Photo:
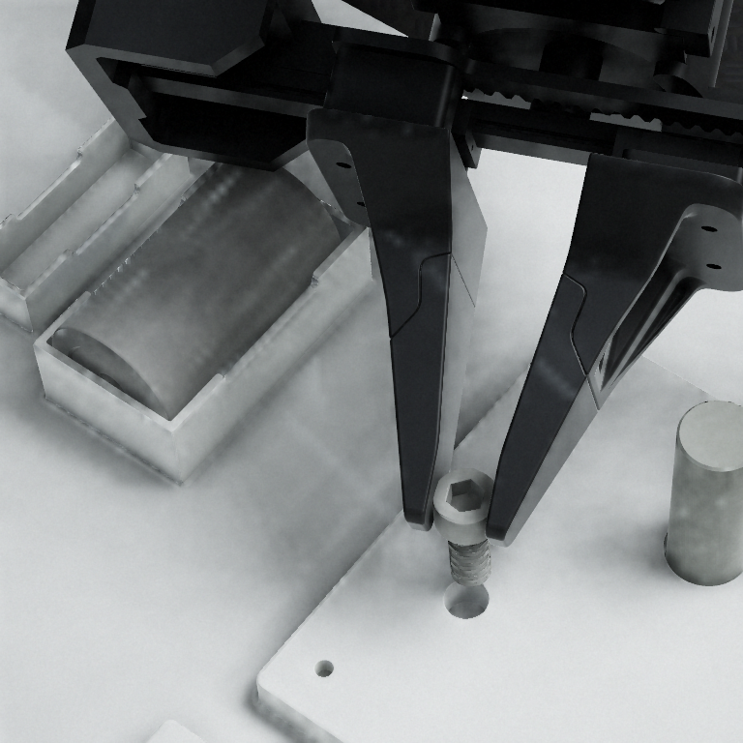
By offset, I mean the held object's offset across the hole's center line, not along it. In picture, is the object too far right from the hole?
Yes

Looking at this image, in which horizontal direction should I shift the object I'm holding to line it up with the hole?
To the left.

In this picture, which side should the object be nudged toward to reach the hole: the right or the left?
It should be nudged toward the left.

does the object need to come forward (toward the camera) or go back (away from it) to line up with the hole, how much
forward, 4.0 mm

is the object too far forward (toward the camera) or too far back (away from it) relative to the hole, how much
too far back, 4.0 mm
